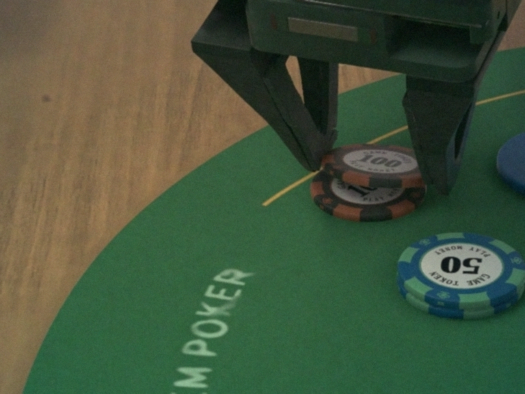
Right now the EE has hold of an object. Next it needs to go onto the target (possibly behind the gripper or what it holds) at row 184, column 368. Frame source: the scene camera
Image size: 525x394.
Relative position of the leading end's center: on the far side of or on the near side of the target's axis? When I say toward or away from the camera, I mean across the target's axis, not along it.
Near side
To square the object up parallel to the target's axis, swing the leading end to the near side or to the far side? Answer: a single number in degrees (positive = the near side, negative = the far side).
-12
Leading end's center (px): [379, 170]
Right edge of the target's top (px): [426, 184]
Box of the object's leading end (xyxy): [321, 151, 438, 189]
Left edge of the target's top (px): [309, 184]
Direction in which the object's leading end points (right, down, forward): [-0.05, 0.94, 0.33]
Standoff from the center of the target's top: 6.6 mm
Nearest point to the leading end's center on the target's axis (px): [368, 167]
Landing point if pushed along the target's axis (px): [379, 186]
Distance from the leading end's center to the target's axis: 4.2 mm
